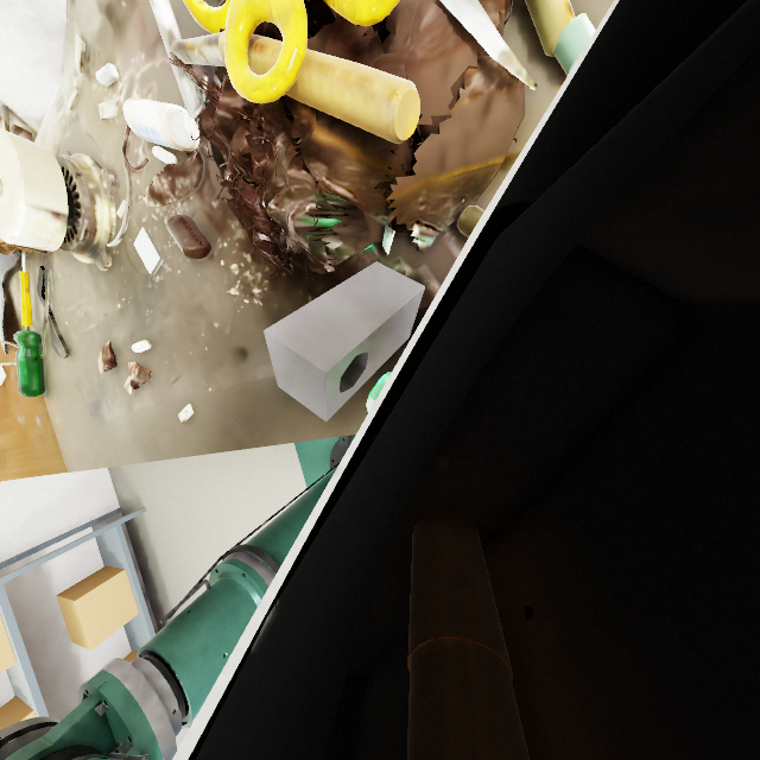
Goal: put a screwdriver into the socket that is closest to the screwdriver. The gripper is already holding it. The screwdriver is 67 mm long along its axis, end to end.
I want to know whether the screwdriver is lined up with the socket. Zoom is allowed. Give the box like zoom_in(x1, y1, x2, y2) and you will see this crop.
zoom_in(310, 320, 430, 440)
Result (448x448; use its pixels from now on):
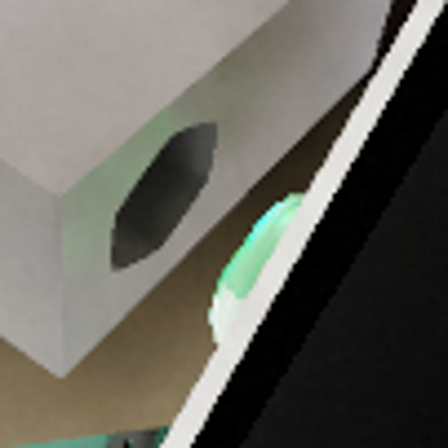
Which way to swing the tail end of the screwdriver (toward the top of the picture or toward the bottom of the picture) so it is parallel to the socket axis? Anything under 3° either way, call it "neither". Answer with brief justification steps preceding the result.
Leading end at [248, 252]
10 mm back along its center line: [308, 292]
If it were straight, that would be at [308, 291]
The difference has a component of 1.0 px toward the bottom of the picture
At about 7.4 px/mm, that's 1.0 / 7.4 = 0.1 mm
Its tail end leans asin(0.1 / 10) = 1° that way, so its leading end points toward the top of the picture
So: neither
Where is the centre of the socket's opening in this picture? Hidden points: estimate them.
[165, 196]
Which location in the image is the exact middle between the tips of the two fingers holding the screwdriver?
[403, 313]
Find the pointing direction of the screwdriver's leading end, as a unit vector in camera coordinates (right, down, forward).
[-0.81, -0.54, 0.22]
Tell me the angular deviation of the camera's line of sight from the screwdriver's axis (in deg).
78
